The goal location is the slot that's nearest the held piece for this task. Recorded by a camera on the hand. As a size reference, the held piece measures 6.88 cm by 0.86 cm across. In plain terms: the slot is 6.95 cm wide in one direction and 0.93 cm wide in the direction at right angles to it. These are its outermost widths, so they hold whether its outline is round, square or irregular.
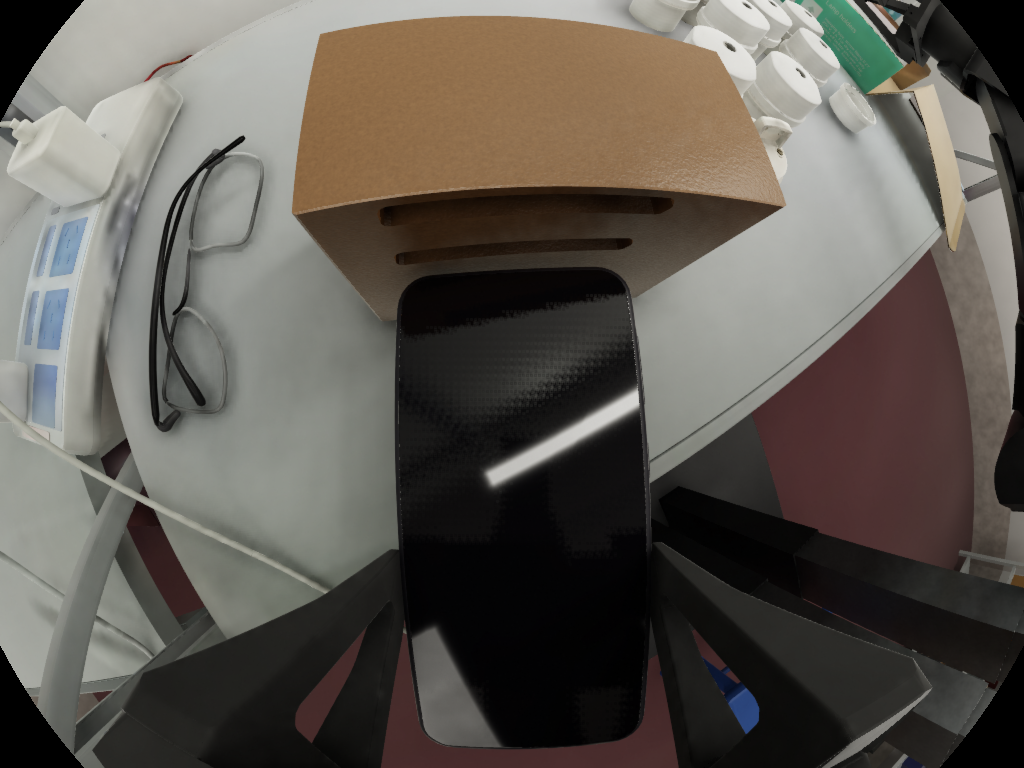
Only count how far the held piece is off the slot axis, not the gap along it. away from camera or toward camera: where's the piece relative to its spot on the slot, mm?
away from camera, 7.1 mm
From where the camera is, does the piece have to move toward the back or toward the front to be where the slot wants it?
front
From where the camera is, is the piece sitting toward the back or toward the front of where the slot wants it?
back
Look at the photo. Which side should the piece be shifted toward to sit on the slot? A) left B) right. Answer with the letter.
B
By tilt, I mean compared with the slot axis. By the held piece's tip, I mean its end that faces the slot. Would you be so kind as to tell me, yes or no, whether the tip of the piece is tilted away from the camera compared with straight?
Yes
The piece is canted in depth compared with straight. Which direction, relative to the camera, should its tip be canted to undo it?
Toward the camera
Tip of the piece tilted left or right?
Right
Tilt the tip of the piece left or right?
Left
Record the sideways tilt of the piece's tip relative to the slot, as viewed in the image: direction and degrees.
Right, 5°
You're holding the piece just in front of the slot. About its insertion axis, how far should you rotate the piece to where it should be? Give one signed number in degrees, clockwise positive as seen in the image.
+9°
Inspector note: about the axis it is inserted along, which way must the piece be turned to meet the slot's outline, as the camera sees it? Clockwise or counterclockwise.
clockwise
